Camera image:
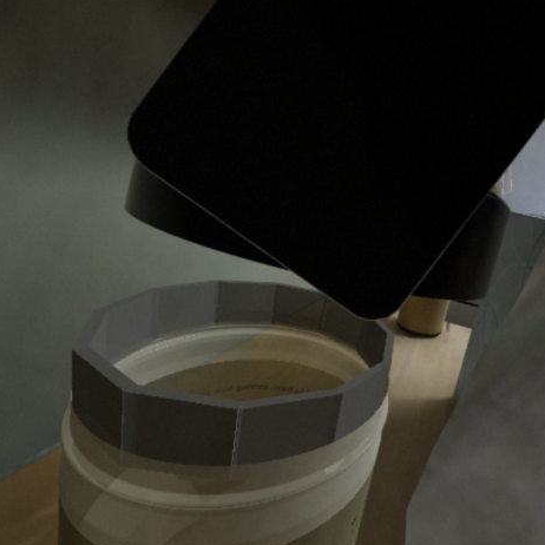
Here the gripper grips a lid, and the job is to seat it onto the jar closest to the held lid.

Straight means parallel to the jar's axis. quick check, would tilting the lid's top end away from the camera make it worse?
yes
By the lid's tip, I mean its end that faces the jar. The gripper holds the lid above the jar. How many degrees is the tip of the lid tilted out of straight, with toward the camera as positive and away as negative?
+5°
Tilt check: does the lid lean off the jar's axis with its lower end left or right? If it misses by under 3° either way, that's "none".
left
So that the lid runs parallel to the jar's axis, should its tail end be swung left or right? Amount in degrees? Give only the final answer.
5° left
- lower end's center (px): [333, 249]
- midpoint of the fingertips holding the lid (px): [316, 252]
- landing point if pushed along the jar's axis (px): [318, 334]
